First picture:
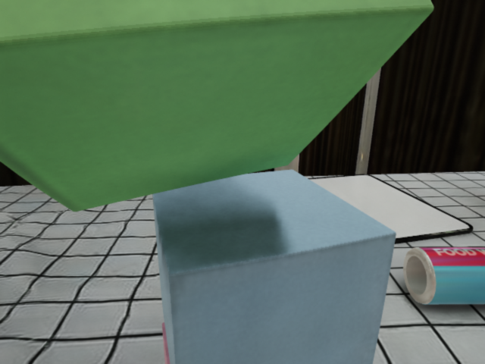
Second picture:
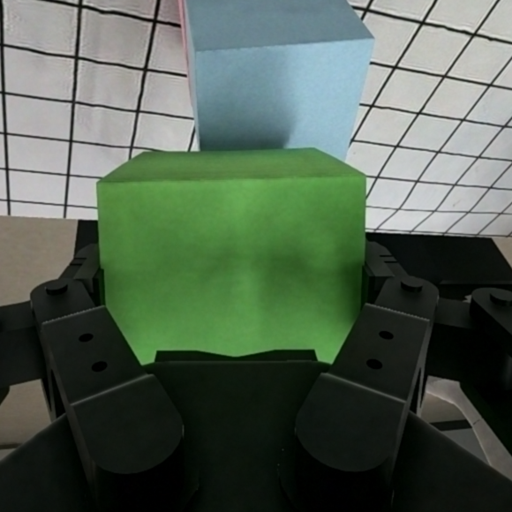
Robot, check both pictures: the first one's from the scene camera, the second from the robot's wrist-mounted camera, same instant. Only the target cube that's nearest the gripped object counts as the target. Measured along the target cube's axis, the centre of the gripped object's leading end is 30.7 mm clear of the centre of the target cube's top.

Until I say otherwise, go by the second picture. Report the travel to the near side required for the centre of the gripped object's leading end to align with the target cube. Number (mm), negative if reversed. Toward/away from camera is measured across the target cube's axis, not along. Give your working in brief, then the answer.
The second picture: leading end at [230, 229], target cube at [279, 120]
The first picture: leading end at [198, 145], target cube at [252, 202]
Let g be the gap along the axis, d the offset away from the second picture's camera, and s the offset to the right in the second picture
s ≈ -32.1 mm
In the second picture it looks 37.2 mm out along the axis: 0.66 g + 0.74 d + 0.09 s = 37.2
In the first picture it looks 12.8 mm out along the axis: 0.92 g - 0.33 d + 0.21 s = 12.8
Solving: g = 30.8 mm, d = 26.7 mm
So: 26.7

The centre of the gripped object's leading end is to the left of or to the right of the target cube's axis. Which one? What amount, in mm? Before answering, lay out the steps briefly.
Leading end at [230, 229], target cube at [279, 120]
Gap along the axis ≈ 30.7 mm
Pushed straight on, it lands at [221, 178]
Its miss has a component of 70.6 px left
Scale that way ≈ 2.2 px/mm
Offset = 70.6 / 2.2 = 32.1 mm
So: 32.1 mm left

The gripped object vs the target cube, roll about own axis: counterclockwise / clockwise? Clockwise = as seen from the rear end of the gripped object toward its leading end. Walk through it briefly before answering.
Across its leading end, its midline runs from [146, 232] to [314, 227]
Matched to the target cube, that would run from [146, 235] to [314, 224]
So it's rolled about 2° clockwise
So: clockwise

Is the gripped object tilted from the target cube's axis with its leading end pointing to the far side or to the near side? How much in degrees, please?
37° to the far side
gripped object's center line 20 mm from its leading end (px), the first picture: [178, 71]
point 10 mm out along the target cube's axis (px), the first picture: [253, 177]
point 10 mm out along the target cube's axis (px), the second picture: [284, 135]
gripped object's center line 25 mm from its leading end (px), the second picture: [231, 249]
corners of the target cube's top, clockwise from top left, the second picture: [191, 53], [377, 37], [344, 170], [202, 185]
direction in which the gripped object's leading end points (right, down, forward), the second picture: [-0.02, -0.15, 0.99]
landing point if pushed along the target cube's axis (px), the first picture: [202, 261]

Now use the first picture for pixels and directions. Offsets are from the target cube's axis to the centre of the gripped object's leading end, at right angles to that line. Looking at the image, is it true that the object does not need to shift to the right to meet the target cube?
No

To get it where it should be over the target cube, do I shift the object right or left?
right

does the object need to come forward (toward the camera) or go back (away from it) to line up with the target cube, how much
back, 38.8 mm
